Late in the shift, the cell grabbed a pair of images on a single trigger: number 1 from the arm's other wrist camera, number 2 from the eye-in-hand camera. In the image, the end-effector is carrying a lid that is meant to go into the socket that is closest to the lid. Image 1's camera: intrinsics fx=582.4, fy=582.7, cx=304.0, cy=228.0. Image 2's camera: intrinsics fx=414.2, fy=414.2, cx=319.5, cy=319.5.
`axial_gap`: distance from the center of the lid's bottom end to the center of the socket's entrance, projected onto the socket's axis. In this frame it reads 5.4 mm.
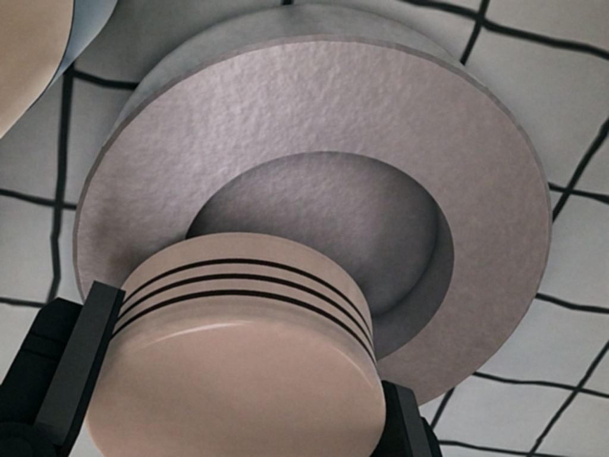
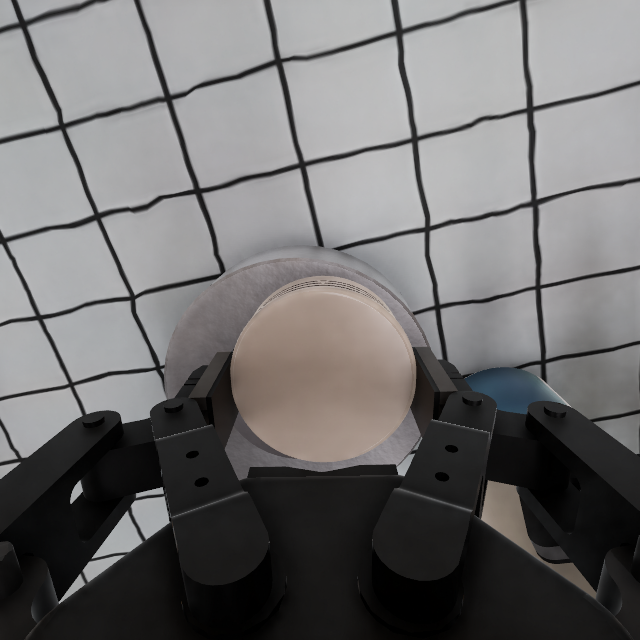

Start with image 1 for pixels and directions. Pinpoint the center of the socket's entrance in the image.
(318, 277)
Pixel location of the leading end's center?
(243, 335)
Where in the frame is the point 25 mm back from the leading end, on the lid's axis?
(236, 421)
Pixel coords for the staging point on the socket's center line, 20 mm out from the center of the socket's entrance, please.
(327, 332)
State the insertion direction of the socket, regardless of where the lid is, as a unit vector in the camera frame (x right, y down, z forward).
[-0.08, -0.53, 0.85]
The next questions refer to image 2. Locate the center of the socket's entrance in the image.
(299, 393)
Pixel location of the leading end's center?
(323, 354)
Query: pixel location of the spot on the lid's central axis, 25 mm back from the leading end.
(323, 378)
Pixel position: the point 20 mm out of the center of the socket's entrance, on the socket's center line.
(295, 418)
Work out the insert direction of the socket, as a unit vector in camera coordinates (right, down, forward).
[0.02, -0.33, 0.94]
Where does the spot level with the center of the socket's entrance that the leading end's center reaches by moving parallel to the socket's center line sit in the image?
(323, 349)
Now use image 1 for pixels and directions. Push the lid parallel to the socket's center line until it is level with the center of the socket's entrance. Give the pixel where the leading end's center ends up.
(243, 321)
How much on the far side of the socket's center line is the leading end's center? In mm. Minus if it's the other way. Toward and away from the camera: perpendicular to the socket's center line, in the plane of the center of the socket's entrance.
12.2
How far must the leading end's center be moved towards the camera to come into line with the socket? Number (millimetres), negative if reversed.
12.2
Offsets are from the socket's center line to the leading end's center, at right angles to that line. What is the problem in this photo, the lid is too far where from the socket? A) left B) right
A
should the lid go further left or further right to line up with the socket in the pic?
further right
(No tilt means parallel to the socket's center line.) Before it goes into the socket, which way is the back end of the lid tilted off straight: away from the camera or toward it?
The back end is tilted 4° away from the camera.
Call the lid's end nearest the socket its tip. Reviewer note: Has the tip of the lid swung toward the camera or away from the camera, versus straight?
The tip has swung 4° toward the camera.
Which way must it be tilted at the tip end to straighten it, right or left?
left
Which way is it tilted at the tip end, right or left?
right
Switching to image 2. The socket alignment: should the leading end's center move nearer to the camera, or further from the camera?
further
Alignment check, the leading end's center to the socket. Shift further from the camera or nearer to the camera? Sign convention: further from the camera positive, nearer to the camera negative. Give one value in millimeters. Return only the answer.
21.2
